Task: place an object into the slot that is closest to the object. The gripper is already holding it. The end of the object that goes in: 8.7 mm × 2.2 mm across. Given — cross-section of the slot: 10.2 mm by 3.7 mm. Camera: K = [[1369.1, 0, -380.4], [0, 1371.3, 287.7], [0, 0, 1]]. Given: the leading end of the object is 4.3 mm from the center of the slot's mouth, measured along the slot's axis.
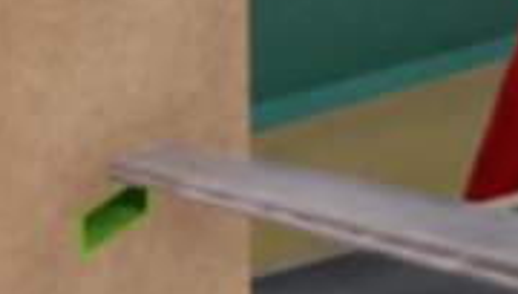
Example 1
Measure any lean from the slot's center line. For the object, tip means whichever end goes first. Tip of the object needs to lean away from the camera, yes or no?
No

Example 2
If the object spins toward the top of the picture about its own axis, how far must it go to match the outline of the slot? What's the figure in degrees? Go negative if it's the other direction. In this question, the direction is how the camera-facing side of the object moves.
-9

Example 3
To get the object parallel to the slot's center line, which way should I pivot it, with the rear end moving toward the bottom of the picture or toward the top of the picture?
Up

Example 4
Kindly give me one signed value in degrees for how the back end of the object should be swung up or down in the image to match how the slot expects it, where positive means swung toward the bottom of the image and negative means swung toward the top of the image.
-4°

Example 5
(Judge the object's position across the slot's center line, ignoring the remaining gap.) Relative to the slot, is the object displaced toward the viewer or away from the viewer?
Toward the viewer

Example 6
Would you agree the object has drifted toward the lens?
Yes

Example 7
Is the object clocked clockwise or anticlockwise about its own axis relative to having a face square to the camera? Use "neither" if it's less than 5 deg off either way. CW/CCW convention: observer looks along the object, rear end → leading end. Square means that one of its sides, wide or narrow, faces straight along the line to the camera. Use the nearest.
Anticlockwise

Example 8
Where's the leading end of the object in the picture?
(141, 159)

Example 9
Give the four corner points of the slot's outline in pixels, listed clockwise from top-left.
(83, 216), (145, 175), (147, 211), (85, 253)

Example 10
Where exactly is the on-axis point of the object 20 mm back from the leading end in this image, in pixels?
(349, 210)

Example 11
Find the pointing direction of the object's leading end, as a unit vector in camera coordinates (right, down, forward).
[-0.47, -0.27, 0.84]

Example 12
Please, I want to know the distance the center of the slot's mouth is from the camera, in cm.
13.6 cm

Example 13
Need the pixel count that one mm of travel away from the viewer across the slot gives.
5.7

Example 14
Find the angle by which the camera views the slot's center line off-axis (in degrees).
60 deg
